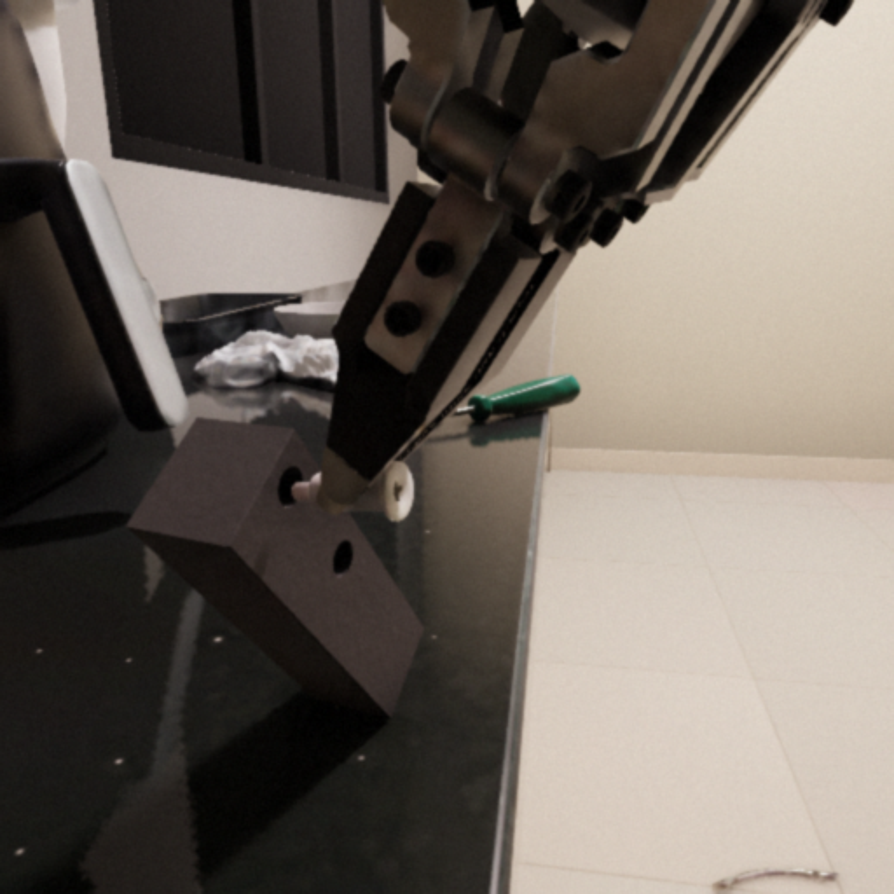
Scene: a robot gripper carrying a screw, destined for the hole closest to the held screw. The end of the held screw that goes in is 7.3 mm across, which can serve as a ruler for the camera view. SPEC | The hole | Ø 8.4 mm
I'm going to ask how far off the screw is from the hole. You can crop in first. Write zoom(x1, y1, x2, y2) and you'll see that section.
zoom(200, 340, 420, 560)
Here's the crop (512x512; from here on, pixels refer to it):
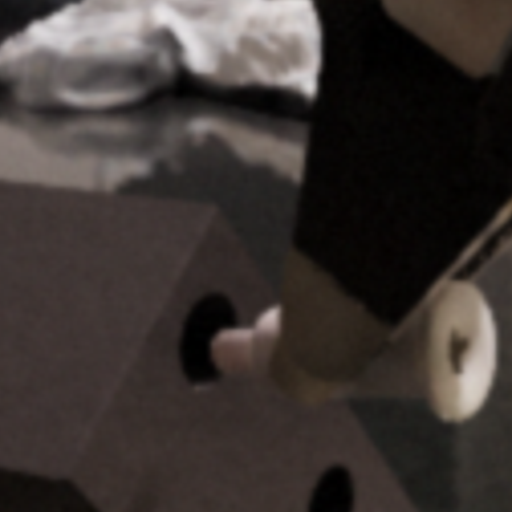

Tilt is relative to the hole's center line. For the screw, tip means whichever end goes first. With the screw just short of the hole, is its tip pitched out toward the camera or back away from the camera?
Back away from the camera

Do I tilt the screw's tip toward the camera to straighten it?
Yes.

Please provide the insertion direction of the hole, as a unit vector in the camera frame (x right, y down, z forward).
[-0.91, -0.11, 0.40]

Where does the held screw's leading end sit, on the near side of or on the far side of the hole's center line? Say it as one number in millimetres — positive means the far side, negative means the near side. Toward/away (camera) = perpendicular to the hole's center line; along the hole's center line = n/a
-2

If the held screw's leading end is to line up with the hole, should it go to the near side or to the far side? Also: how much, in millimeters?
far side, 2 mm

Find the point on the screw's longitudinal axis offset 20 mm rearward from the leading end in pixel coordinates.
(427, 350)

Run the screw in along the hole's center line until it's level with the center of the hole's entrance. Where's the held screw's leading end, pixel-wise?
(195, 347)

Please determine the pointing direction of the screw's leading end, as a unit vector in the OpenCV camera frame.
[-0.90, 0.03, 0.43]

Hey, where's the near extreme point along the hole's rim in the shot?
(180, 336)

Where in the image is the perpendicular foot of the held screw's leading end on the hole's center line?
(236, 345)

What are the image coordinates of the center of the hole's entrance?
(209, 340)

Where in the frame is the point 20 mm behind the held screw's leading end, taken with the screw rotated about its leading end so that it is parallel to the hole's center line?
(429, 384)

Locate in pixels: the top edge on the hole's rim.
(218, 292)

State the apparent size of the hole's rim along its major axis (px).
98 px

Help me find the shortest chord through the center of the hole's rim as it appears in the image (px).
57 px

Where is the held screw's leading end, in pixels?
(221, 351)
